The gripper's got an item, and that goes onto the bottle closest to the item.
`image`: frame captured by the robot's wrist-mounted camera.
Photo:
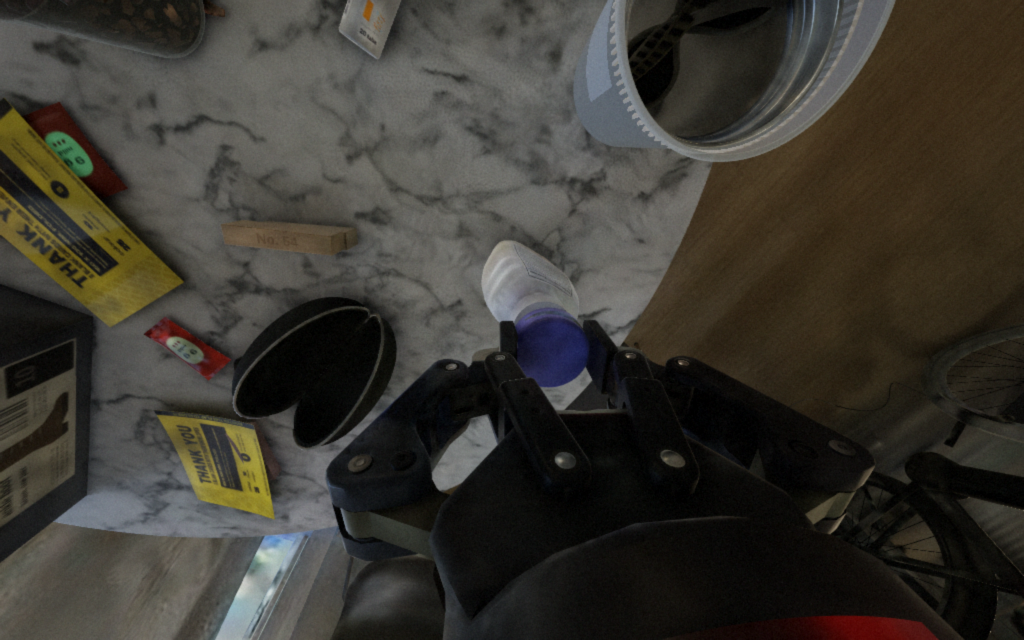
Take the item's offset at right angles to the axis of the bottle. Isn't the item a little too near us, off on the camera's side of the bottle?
Yes
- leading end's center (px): (547, 341)
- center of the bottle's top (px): (542, 329)
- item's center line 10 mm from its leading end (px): (550, 351)
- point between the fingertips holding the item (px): (546, 336)
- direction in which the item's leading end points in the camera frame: [-0.06, -0.41, 0.91]
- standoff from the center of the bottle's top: 0.0180 m
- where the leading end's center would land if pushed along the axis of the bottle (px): (541, 327)
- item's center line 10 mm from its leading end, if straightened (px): (550, 351)
